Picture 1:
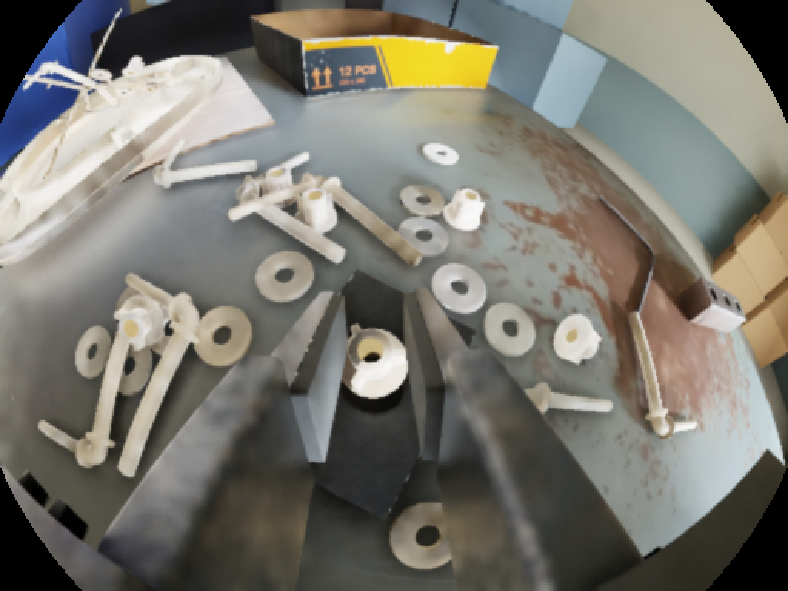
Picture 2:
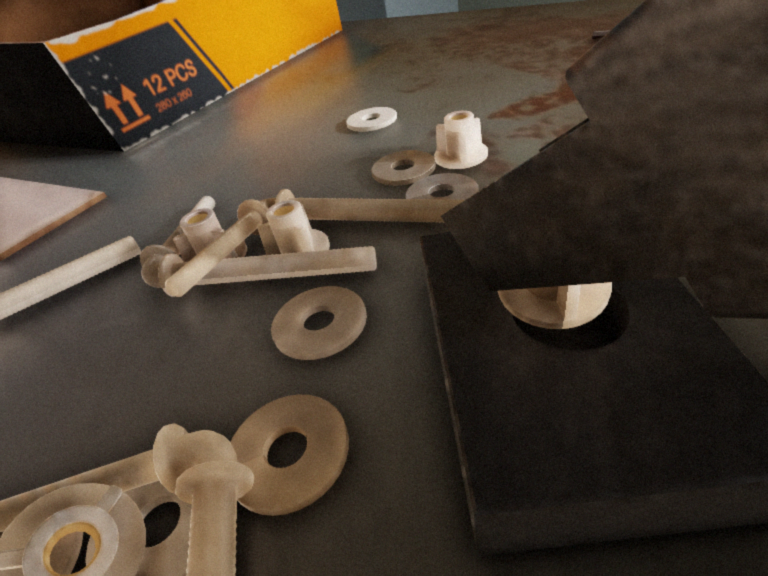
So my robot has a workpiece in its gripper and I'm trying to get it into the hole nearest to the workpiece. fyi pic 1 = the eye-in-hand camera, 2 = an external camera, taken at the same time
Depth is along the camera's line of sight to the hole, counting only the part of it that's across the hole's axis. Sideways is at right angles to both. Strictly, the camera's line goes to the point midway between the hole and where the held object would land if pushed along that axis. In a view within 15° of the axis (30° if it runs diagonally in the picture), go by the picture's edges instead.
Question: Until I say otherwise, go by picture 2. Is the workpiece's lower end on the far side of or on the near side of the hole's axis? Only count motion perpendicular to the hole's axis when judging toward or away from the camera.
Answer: far side
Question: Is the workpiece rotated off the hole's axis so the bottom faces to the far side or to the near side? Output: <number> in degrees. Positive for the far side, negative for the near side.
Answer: 9
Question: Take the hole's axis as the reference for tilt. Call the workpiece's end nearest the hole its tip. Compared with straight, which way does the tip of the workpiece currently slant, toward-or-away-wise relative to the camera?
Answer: Away from the camera
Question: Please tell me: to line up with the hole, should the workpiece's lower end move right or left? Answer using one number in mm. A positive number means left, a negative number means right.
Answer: -4
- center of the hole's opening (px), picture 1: (373, 379)
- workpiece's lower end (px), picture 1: (373, 363)
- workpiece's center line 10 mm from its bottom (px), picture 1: (371, 356)
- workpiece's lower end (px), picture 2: (551, 285)
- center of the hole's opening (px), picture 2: (567, 308)
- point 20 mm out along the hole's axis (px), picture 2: (578, 234)
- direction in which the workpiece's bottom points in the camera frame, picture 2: [0.21, 0.63, 0.75]
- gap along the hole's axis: 4 mm
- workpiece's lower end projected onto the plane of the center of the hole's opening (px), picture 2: (550, 299)
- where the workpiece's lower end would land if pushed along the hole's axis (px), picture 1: (372, 367)
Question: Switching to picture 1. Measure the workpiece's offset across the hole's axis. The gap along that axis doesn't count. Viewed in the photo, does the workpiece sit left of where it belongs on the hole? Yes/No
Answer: Yes
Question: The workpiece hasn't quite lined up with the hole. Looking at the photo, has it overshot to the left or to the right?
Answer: It has overshot to the left.
